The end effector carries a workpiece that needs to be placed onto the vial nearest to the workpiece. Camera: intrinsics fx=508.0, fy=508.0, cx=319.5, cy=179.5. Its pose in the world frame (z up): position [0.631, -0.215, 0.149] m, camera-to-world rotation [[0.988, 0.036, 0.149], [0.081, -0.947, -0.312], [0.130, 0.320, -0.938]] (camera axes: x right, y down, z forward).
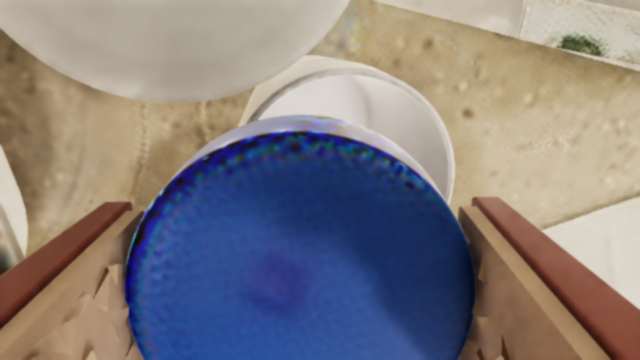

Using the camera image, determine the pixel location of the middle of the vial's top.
(344, 184)

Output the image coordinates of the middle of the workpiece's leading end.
(303, 265)

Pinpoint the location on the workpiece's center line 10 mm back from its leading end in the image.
(300, 304)

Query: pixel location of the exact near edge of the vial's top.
(308, 73)

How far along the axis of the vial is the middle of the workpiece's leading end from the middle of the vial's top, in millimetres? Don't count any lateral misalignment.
15.0 mm

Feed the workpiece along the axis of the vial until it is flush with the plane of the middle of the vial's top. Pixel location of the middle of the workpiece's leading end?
(293, 220)

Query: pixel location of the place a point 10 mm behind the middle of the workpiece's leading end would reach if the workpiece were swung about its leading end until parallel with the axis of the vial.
(311, 307)

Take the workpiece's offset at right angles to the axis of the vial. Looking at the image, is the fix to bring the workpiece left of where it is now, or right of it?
The fix is to bring it right.

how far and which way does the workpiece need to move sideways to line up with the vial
9.6 mm right

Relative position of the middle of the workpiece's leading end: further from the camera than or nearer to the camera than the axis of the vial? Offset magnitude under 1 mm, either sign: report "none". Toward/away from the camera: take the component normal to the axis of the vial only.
Further

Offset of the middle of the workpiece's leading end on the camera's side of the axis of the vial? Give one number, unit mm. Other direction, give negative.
-2.9

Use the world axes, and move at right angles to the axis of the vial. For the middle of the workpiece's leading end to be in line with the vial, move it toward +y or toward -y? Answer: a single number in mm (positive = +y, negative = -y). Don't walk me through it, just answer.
6.5

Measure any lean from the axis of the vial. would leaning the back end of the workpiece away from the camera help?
yes

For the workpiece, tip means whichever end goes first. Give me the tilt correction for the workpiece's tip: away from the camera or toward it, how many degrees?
Toward the camera, 4°

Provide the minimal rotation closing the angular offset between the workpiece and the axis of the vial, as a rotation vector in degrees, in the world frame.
[1, 8, 0]

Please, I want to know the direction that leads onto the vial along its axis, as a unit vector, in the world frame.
[0.00, 0.00, -1.00]

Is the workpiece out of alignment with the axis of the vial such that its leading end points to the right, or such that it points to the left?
Right

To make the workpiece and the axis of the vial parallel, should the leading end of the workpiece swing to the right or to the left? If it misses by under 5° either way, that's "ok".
Left

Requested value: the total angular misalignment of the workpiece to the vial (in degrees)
8
